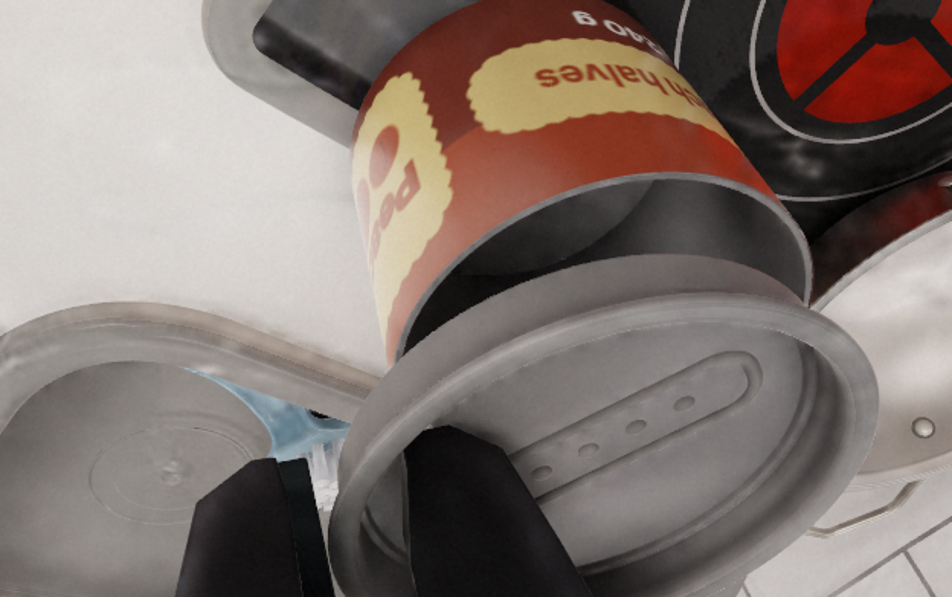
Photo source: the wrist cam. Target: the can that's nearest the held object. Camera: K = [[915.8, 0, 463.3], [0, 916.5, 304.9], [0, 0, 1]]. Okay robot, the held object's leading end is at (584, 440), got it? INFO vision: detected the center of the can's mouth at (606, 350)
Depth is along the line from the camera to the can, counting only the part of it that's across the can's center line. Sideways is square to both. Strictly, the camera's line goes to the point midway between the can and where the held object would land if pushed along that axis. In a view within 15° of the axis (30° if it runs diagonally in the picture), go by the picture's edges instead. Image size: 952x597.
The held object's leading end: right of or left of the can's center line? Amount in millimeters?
left, 7.5 mm
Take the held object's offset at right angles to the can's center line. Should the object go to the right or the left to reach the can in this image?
The right
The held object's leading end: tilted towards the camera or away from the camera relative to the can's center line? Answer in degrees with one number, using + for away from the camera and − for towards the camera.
0
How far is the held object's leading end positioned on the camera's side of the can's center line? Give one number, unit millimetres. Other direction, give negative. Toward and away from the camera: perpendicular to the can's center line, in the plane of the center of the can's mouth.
+12.8
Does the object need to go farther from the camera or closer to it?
Farther from the camera, by 12.8 mm.
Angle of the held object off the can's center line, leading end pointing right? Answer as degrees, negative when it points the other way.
-1
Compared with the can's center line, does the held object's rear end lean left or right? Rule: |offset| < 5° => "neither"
neither
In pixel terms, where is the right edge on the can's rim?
(806, 269)
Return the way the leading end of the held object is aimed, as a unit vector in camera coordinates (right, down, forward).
[-0.22, -0.68, 0.70]
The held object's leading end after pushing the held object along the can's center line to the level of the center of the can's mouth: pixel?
(536, 318)
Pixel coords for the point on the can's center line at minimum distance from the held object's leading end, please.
(659, 469)
